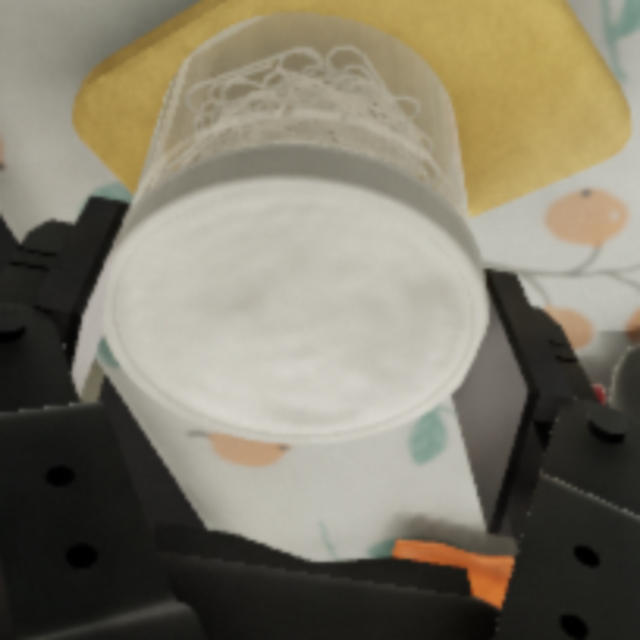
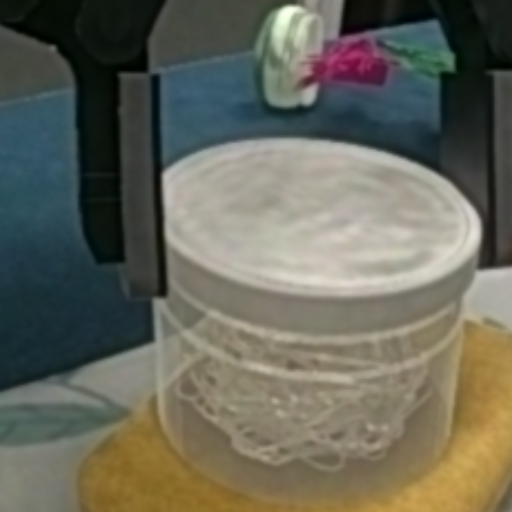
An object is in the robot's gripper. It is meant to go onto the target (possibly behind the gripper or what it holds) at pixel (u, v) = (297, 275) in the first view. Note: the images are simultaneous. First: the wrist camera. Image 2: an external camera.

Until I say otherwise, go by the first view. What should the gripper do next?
It's lined up and straight, so push it straight on.
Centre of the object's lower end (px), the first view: [297, 286]
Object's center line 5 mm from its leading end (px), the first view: [295, 311]
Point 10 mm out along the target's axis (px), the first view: [293, 324]
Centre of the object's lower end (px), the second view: [313, 243]
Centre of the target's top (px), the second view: [312, 255]
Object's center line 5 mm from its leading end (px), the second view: [315, 219]
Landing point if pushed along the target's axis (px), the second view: [312, 255]
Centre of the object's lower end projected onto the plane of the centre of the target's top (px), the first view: [298, 274]
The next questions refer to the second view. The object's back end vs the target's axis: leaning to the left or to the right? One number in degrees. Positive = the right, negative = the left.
-0.3
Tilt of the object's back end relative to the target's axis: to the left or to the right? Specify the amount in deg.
0.3° left
